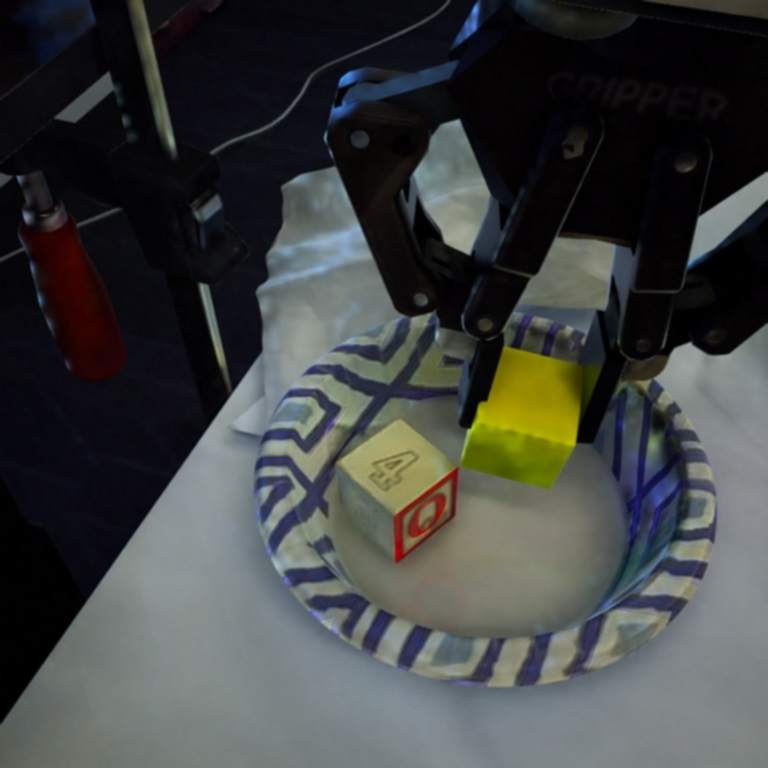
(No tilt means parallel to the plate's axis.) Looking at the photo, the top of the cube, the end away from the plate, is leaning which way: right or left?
right
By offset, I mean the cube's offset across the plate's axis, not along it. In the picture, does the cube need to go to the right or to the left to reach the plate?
It needs to go to the left.
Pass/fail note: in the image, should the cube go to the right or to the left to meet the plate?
To the left
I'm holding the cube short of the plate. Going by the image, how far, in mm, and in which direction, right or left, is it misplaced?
9.2 mm, right
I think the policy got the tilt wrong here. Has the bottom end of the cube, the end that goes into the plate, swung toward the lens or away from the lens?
away
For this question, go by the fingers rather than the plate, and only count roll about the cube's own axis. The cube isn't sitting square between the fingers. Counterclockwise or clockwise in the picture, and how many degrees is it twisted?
Clockwise, 8.5°
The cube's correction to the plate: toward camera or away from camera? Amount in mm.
Toward camera, 4.7 mm.
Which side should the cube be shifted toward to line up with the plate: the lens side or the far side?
the lens side
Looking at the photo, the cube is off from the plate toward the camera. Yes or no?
No
